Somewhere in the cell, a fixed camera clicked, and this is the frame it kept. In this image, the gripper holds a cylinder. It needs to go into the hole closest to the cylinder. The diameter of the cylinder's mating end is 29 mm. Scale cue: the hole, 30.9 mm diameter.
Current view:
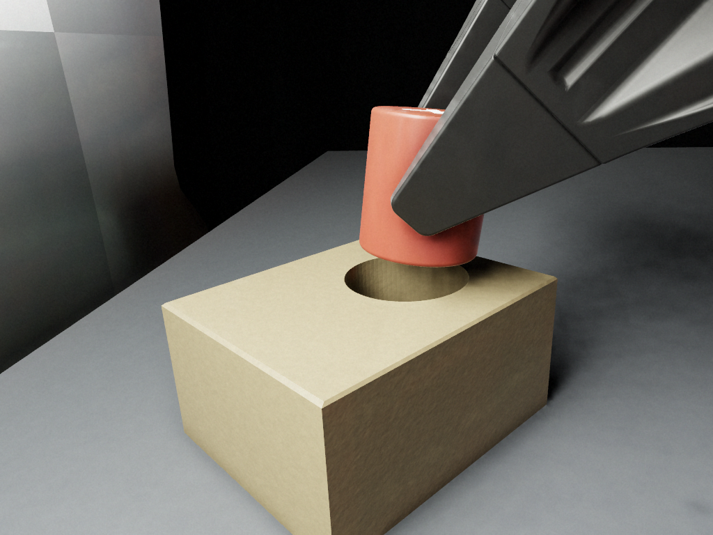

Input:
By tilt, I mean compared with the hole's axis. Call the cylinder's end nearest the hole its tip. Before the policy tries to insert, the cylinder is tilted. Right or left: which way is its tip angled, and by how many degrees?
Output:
Left, 7 degrees
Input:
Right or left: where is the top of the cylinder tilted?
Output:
right
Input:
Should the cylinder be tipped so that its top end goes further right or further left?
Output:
left
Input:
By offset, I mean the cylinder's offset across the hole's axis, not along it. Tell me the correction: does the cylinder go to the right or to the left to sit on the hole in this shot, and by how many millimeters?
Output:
To the left, 3 millimeters
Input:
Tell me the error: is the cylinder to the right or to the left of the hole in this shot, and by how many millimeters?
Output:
To the right, 3 millimeters
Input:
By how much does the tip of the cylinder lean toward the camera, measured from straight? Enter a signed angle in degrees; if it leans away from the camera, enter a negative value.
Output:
2°
